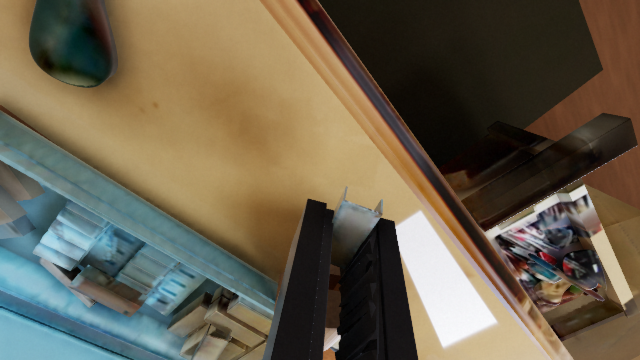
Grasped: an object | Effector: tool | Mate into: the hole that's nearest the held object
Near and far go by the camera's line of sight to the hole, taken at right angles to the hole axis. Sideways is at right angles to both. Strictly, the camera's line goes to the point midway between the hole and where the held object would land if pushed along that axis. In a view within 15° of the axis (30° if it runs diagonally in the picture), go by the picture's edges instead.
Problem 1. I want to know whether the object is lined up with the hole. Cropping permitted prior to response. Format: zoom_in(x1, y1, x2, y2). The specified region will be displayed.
zoom_in(270, 190, 440, 360)
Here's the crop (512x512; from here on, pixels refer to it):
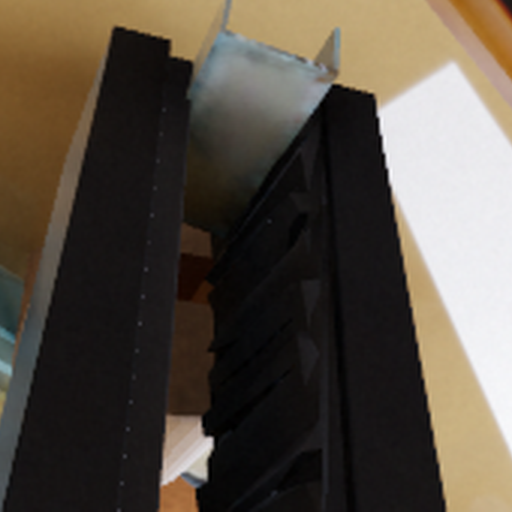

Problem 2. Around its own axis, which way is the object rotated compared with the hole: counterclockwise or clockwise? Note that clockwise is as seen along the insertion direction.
Clockwise

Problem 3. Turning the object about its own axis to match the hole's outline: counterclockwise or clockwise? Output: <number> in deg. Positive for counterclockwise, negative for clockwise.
+10

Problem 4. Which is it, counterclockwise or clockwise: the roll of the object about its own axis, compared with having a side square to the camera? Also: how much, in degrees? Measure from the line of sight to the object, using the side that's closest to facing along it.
Counterclockwise, 16°

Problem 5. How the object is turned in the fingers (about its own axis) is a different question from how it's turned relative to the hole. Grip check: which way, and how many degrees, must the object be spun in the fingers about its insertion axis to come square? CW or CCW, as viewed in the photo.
CCW 7°

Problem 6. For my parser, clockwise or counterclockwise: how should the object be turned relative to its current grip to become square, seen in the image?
counterclockwise

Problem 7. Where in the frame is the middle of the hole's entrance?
(176, 275)

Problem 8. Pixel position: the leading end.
(182, 199)

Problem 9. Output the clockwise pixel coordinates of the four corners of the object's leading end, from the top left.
(143, 163), (230, 194), (223, 238), (132, 205)

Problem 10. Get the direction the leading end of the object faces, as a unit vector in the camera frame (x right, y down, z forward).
[-0.26, 0.70, 0.66]

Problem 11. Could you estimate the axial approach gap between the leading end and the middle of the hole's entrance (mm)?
18.7 mm

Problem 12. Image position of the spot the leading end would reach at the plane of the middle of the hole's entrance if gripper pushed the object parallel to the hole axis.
(145, 266)

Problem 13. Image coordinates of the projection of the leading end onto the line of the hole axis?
(217, 209)

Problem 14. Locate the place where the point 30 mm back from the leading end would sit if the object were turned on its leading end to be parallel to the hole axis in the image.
(266, 47)
